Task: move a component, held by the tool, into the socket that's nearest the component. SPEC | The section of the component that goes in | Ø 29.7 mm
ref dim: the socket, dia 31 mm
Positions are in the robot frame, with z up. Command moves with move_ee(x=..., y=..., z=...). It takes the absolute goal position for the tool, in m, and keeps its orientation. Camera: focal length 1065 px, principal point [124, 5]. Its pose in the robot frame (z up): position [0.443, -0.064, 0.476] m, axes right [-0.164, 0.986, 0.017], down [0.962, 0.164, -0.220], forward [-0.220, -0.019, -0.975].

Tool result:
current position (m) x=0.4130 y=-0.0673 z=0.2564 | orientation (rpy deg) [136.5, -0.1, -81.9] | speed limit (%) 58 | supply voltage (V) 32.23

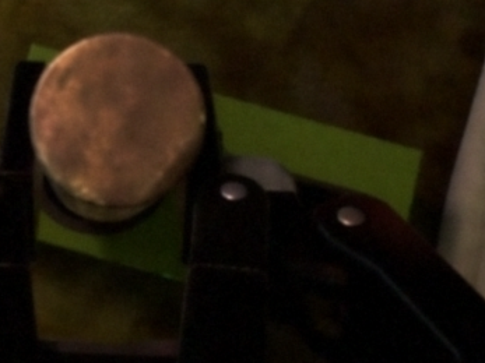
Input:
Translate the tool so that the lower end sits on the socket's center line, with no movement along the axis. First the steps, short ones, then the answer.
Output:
Now at x=0.4130 y=-0.0673 z=0.2564
Move by x=0.0000 y=-0.0021 z=0.0000
x: 0.4130 + 0.0000 = 0.4130
y: -0.0673 - 0.0021 = -0.0694
z: 0.2564 + 0.0000 = 0.2564
=> move_ee(x=0.4130, y=-0.0694, z=0.2564)
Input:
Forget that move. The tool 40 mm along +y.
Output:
move_ee(x=0.4130, y=-0.0273, z=0.2564)
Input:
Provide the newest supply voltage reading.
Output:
32.23 V
